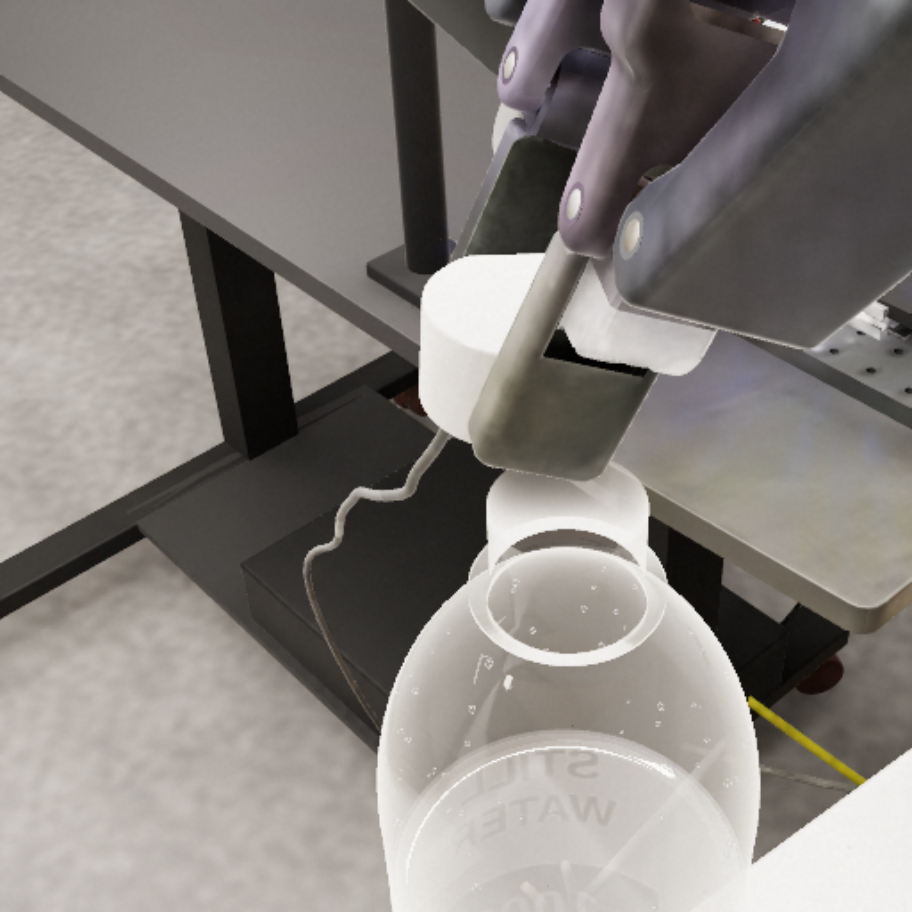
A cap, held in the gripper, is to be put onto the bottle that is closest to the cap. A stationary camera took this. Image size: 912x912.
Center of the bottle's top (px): [567, 582]
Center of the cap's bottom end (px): [511, 392]
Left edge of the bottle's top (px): [466, 583]
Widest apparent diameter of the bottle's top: 200 px
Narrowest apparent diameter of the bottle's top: 143 px
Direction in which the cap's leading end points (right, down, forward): [-0.04, 0.77, 0.64]
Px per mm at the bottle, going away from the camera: 4.3
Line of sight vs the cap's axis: 53°
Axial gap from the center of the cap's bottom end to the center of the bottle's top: 30 mm
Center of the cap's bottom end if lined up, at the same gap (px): [567, 443]
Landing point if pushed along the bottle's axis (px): [515, 529]
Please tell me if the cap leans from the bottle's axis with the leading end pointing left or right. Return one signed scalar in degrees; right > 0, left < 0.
-5
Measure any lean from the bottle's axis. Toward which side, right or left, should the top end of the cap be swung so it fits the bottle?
left
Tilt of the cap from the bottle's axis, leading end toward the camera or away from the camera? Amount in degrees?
Toward, 1°
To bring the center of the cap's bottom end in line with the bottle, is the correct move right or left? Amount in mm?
Right, 9 mm
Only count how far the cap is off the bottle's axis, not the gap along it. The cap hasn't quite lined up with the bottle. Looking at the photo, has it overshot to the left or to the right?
It has overshot to the left.
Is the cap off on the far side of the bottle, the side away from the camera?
Yes
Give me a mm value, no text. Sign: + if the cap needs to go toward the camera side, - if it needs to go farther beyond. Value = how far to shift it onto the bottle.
13
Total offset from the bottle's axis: 15 mm
